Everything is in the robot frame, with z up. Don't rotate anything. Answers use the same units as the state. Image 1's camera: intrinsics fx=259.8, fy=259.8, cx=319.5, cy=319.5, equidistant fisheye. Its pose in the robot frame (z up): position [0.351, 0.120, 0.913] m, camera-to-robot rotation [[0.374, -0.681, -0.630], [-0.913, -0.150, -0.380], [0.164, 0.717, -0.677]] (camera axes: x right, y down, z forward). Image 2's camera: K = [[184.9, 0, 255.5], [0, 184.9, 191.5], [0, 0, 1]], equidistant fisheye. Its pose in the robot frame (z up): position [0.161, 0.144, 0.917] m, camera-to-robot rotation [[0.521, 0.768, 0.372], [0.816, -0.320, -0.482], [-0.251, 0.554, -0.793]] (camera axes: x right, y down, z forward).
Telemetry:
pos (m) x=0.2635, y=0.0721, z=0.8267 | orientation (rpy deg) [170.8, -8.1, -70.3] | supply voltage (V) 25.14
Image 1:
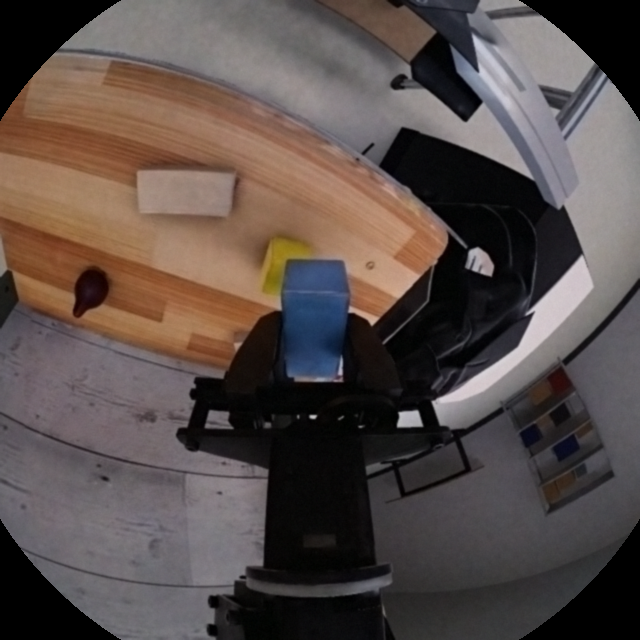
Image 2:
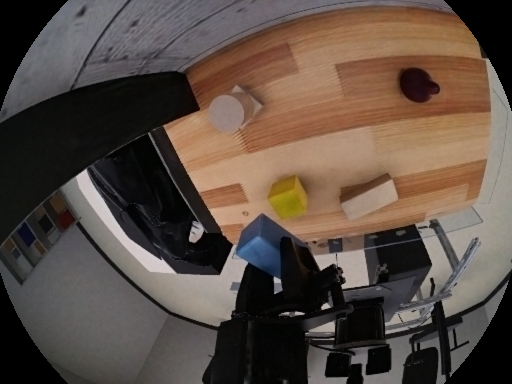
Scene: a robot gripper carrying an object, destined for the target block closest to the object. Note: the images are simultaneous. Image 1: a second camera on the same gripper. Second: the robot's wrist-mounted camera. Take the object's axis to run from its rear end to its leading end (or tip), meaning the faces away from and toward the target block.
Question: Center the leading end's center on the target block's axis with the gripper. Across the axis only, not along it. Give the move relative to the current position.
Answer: x=-0.0100, y=0.0096, z=0.0000

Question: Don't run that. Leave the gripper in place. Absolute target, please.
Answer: x=0.2635, y=0.0721, z=0.8267
